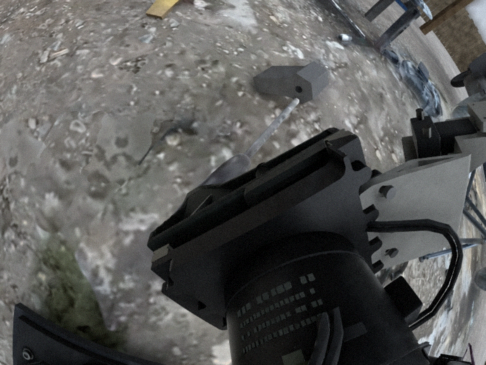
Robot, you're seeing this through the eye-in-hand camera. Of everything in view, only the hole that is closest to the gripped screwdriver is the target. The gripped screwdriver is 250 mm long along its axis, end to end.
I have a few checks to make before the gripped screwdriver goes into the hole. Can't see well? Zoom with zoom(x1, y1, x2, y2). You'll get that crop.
zoom(230, 50, 330, 150)
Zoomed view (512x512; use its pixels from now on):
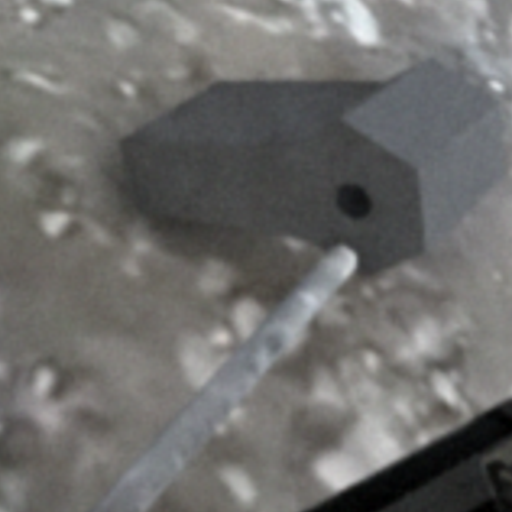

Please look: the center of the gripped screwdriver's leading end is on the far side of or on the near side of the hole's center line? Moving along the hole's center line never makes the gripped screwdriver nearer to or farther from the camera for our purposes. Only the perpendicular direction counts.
Far side

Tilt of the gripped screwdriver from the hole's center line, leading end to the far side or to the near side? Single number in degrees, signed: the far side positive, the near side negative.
8

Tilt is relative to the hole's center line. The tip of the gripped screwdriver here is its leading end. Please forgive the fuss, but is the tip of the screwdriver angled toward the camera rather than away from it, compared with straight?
No

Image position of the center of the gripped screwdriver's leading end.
[342, 259]

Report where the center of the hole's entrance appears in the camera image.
[353, 201]

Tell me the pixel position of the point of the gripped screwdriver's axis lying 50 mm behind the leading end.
[265, 342]

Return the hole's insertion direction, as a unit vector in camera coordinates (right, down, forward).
[0.62, -0.66, 0.42]

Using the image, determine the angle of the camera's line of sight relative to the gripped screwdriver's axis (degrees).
33 deg

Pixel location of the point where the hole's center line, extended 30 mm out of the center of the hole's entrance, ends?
[298, 247]

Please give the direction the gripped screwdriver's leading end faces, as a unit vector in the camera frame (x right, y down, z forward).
[0.54, -0.66, 0.53]

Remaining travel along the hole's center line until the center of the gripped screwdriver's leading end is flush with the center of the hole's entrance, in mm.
9.9 mm

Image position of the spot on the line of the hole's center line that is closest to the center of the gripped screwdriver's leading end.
[336, 215]

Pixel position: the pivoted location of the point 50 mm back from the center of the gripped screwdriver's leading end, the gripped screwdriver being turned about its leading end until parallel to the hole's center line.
[243, 348]

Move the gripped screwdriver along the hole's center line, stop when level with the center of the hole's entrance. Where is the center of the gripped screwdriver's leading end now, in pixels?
[359, 244]

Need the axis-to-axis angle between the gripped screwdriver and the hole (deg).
8 deg
